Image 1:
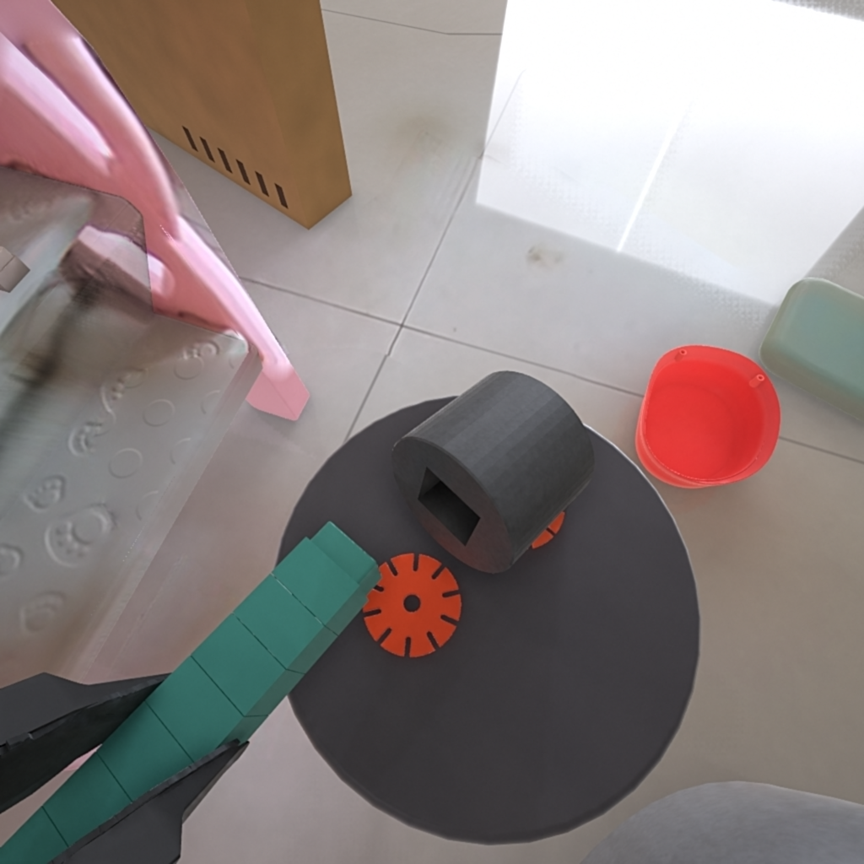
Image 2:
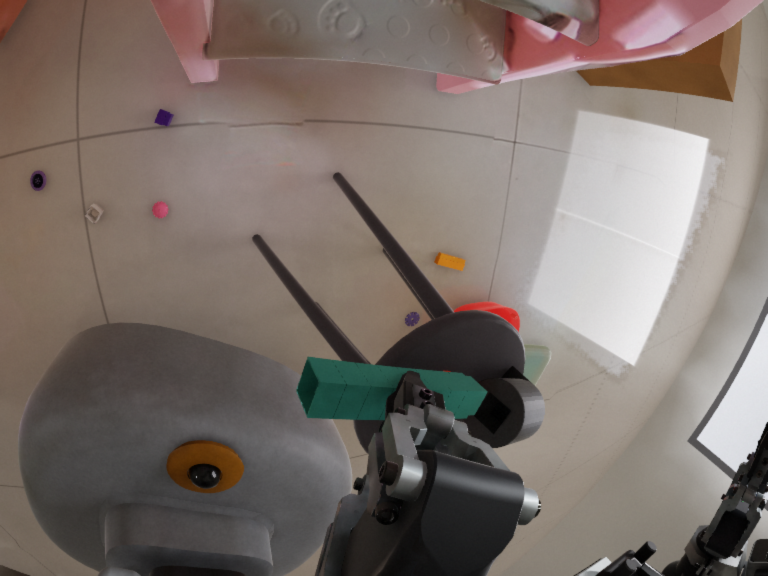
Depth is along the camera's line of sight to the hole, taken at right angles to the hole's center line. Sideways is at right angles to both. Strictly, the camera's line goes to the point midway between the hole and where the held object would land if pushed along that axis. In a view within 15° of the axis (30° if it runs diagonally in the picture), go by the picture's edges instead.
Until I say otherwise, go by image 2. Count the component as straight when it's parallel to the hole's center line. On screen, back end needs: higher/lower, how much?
Lower, 2°
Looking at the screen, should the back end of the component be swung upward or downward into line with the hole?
downward
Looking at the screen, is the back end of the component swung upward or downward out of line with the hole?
upward
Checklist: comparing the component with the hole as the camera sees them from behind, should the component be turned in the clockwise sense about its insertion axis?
Yes
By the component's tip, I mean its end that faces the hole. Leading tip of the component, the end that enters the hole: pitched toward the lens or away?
Toward the lens
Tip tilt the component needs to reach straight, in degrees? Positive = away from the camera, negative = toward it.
+11°
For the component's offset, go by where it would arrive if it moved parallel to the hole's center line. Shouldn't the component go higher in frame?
No
